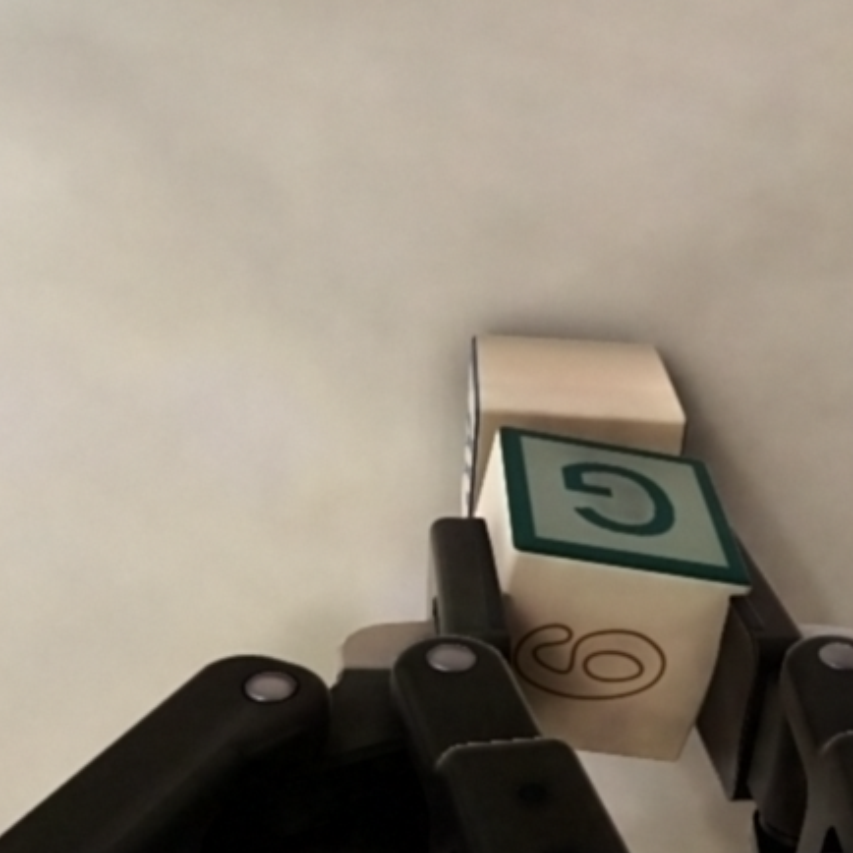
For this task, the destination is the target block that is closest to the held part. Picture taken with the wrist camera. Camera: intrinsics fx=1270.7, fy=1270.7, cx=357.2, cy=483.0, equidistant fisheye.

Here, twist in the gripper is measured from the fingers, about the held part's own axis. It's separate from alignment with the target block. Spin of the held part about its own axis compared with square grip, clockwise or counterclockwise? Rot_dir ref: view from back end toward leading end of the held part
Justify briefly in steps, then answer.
Across its leading end, its midline runs from [474, 514] to [675, 546]
Square in the fingers, that would run from [472, 526] to [679, 534]
So it's rolled about 8° clockwise
Answer: clockwise

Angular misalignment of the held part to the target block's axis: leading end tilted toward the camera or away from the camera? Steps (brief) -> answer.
If it were straight, the held part would be seen about 30° from end-on
It's seen about 34° from end-on
Its back end leans 34 - 30 = 4° away from the camera, so its leading end points toward the camera
Answer: toward

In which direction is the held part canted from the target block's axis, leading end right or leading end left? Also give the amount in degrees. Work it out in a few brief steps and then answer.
Leading end at [577, 530]
20 mm back along its center line: [593, 616]
If it were straight, that would be at [590, 606]
The difference has a component of 1.7 px right
At about 7.76 px/mm, that's 1.7 / 7.76 = 0.2 mm
Its back end leans asin(0.2 / 20) = 1° that way, so its leading end points left
Answer: 1° left

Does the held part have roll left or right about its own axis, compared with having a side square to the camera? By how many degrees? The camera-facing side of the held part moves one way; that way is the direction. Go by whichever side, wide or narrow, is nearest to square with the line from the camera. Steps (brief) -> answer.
Across its leading end, its midline runs from [474, 514] to [675, 546]
Square to the camera, that would run from [474, 551] to [679, 509]
So it's rolled about 24° right
Answer: 24° right

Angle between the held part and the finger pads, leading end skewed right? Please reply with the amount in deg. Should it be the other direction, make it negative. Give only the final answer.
2

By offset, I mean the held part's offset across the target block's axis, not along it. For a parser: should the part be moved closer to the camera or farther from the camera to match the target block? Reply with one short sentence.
It should be moved closer to the camera.

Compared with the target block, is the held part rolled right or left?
right

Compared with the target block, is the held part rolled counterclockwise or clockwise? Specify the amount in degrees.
8° clockwise
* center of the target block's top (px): [573, 509]
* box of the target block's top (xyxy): [460, 406, 690, 603]
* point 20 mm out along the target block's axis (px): [586, 582]
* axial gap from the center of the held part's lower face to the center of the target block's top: 2.9 mm
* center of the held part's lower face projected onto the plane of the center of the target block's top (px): [575, 521]
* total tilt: 4°
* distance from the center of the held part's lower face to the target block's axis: 2.0 mm
